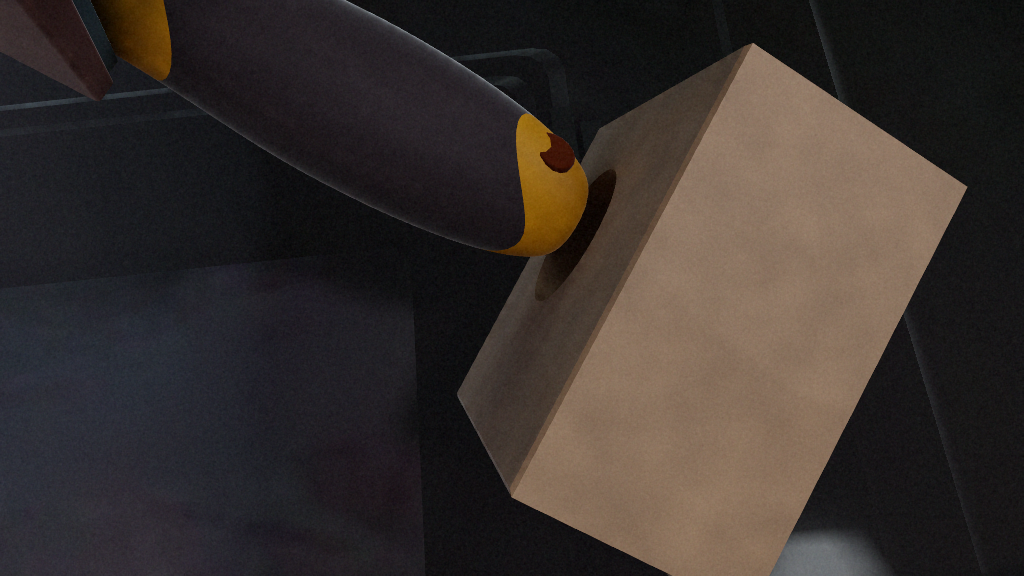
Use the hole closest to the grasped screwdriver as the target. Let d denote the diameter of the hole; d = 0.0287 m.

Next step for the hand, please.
Move the grasped screwdriver 2.3 mm down in the image and 1.3 mm farther from the camera. Then slide it straight in.
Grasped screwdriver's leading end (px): (574, 221)
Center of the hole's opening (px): (573, 235)
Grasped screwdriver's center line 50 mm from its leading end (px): (329, 89)
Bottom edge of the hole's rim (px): (535, 299)
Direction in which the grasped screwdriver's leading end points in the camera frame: [0.87, 0.44, 0.19]
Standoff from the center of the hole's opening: 1.5 mm
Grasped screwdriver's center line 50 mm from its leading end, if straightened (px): (333, 81)
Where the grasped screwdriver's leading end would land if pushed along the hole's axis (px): (581, 225)
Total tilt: 2 degrees
